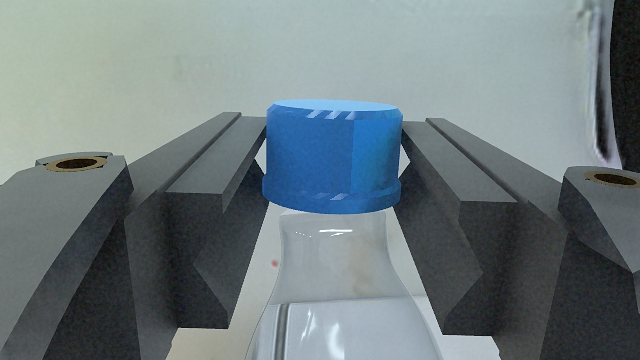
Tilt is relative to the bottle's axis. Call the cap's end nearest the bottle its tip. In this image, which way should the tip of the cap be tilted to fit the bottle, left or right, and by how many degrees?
Right, 6 degrees
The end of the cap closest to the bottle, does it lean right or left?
It leans left.
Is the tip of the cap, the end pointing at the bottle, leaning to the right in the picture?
No
